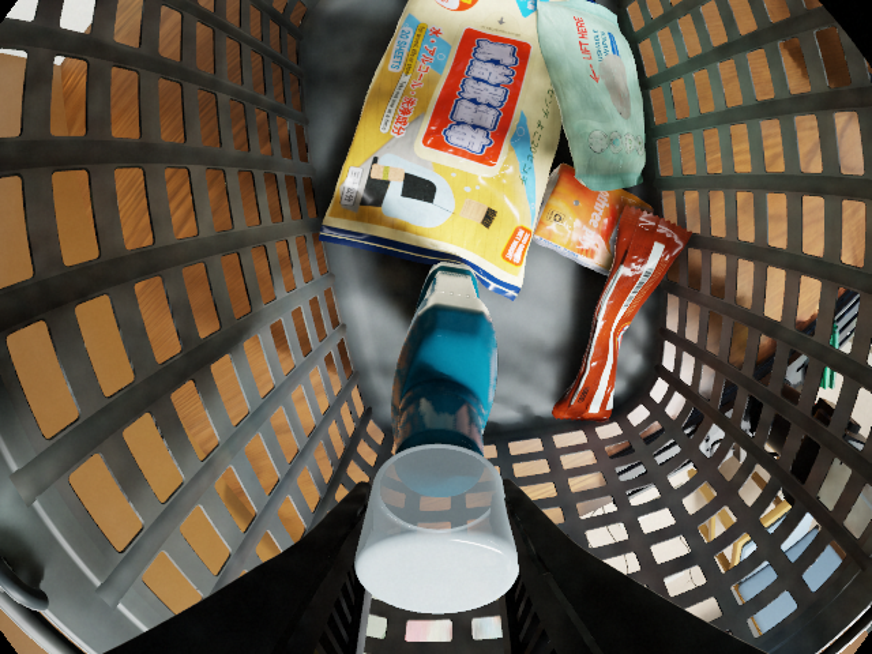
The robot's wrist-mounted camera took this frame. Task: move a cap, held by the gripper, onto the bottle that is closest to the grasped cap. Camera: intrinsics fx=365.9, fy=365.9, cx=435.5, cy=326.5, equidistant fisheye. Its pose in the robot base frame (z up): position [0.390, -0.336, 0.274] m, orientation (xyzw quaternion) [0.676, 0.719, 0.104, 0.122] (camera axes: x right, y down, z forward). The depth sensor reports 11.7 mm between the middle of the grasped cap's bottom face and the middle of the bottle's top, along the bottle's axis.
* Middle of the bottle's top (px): [439, 468]
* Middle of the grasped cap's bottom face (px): [438, 493]
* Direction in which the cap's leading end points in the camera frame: [0.02, -0.32, 0.95]
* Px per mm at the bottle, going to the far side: 2.6
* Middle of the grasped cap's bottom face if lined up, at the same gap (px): [437, 497]
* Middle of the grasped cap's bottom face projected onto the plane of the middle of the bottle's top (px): [439, 464]
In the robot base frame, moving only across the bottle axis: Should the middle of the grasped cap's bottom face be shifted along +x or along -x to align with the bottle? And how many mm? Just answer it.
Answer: +x, 2 mm
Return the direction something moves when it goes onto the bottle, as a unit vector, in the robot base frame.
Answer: [0.00, 0.00, -1.00]
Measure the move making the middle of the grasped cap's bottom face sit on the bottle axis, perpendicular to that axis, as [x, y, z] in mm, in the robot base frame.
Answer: [1.5, 0.0, 0.0]
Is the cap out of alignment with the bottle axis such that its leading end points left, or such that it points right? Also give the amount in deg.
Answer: Left, 1°
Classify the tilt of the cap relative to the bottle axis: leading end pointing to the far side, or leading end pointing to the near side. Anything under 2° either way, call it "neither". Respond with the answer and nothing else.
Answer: neither
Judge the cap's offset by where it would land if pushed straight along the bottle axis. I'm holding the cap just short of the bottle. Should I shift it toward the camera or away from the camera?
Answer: I should shift it away from the camera.
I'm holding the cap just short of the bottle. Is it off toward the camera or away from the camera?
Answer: It's off toward the camera.
